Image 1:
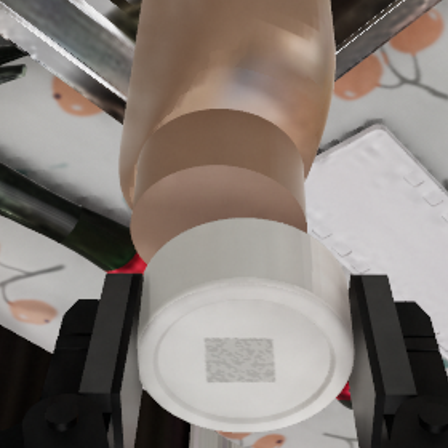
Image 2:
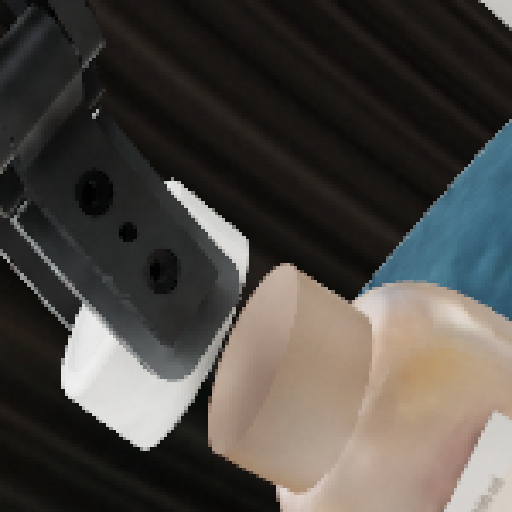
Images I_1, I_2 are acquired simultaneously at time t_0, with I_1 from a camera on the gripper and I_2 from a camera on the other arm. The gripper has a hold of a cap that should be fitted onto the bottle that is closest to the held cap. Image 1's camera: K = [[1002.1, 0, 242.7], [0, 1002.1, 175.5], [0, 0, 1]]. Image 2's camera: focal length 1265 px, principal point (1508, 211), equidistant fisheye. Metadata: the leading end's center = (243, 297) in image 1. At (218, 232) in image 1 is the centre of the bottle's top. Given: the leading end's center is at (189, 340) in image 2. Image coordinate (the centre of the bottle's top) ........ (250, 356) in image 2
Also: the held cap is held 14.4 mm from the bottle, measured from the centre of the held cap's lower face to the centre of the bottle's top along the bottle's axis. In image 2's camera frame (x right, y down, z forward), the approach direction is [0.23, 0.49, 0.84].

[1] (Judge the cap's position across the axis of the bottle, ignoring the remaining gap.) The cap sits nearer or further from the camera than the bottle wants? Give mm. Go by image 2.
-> Nearer, 5.6 mm.

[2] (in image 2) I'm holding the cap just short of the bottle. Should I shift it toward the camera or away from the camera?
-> I should shift it away from the camera.
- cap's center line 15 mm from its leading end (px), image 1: (244, 353)
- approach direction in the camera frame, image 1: [0.01, -0.66, 0.75]
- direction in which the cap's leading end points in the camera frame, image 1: [0.00, -0.60, 0.80]
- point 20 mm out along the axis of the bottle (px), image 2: (165, 304)
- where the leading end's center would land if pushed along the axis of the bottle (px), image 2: (251, 377)
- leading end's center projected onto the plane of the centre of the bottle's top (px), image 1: (244, 245)

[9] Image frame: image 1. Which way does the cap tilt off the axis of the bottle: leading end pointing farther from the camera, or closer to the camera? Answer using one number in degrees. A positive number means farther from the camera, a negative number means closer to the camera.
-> +5
